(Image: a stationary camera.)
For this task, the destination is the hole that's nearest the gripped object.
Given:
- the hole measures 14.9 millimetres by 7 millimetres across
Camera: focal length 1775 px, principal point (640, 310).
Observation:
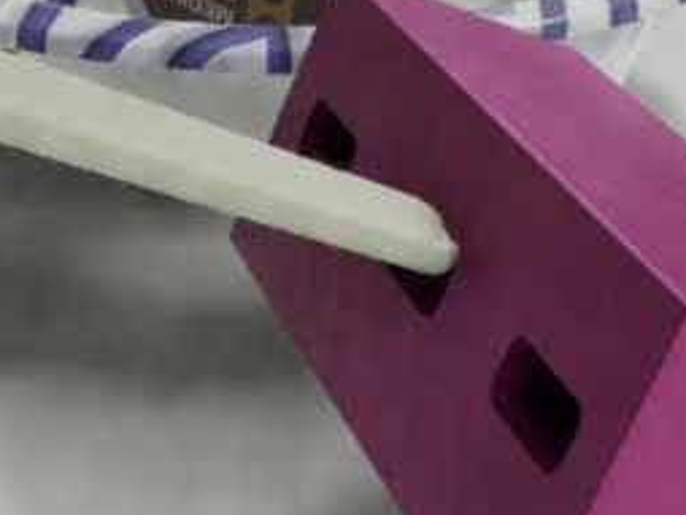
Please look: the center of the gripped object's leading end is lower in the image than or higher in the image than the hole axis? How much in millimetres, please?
higher, 2.2 mm

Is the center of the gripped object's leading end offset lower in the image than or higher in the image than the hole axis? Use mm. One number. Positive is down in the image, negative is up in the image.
-2.2

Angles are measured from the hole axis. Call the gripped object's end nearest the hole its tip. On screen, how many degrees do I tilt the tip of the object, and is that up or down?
3°, up

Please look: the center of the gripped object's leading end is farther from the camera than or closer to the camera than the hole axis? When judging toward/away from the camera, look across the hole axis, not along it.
closer

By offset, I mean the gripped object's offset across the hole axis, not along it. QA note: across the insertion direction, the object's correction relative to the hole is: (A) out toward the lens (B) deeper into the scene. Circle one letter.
B

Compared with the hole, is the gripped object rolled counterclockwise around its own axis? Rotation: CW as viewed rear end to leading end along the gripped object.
no

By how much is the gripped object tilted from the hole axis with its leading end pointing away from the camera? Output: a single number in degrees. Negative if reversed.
-2

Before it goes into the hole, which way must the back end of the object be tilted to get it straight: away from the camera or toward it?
The back end must be tilted 2° toward the camera.

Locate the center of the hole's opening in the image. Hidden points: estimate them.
(417, 259)

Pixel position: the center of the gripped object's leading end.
(444, 242)

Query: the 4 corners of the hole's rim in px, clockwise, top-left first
(405, 196), (459, 260), (430, 324), (378, 257)

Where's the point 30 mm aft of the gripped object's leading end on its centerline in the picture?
(150, 144)

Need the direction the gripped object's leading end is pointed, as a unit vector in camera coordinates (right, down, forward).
[0.79, 0.26, 0.55]

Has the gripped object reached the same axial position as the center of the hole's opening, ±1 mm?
yes

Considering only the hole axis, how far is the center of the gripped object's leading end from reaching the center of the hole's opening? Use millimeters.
0.3 mm

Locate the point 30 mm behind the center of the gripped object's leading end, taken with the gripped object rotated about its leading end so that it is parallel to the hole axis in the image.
(148, 163)

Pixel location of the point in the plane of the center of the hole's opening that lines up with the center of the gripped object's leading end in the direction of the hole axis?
(446, 243)
